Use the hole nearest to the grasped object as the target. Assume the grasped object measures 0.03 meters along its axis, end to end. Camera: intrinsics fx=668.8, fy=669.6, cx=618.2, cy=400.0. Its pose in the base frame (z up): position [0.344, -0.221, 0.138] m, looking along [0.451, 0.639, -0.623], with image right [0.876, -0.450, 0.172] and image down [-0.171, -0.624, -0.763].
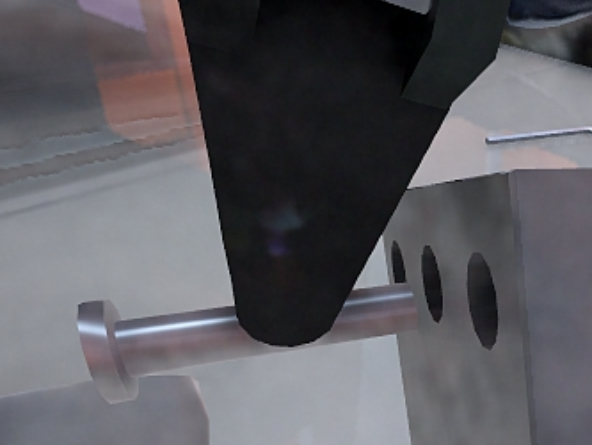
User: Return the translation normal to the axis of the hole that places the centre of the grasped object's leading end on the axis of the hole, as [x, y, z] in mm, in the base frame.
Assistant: [0.0, 7.0, -1.7]

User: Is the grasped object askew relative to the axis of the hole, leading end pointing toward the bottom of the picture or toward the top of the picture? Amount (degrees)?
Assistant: up, 2°

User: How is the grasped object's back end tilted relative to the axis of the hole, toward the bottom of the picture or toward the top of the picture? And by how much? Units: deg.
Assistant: down, 2°

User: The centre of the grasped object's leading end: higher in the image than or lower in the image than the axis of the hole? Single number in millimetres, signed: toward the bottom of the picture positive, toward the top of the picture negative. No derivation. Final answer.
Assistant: 2

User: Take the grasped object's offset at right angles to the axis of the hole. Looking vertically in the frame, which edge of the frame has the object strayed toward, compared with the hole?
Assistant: The bottom edge

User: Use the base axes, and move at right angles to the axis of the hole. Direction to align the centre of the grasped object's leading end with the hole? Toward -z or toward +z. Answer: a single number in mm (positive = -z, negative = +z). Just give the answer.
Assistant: 2

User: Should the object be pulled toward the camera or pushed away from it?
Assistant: pushed

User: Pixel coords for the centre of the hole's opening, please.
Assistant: (431, 284)

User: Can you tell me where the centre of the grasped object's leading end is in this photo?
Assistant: (411, 306)

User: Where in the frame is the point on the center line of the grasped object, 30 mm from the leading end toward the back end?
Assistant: (97, 353)

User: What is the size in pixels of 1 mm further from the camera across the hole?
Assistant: 1.8

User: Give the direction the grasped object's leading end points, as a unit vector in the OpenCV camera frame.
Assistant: [0.88, -0.21, 0.42]

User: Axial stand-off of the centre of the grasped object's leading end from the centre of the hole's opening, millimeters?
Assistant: 4 mm

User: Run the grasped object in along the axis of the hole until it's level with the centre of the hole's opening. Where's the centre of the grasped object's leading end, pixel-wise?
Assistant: (447, 302)
